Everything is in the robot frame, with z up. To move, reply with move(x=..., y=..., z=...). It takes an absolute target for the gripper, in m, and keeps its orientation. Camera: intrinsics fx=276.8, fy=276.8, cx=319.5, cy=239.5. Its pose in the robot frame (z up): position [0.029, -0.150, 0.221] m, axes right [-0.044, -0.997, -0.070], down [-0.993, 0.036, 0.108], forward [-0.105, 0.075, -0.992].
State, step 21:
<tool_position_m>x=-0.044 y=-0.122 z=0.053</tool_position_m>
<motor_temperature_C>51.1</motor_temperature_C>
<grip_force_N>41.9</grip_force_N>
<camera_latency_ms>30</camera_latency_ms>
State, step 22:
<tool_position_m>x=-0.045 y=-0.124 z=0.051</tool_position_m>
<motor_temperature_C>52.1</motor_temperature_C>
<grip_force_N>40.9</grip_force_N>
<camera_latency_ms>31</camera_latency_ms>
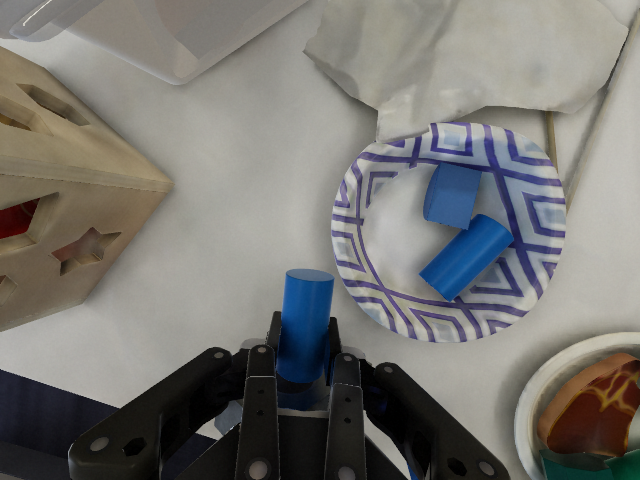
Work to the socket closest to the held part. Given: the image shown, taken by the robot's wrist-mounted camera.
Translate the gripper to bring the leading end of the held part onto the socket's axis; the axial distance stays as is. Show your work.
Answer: Now at x=-0.045 y=-0.124 z=0.051
Move by x=0.001 y=0.006 z=0.000
x: -0.045 + 0.001 = -0.044
y: -0.124 + 0.006 = -0.118
z: 0.051 + 0.000 = 0.051
Final answer: move(x=-0.044, y=-0.118, z=0.051)
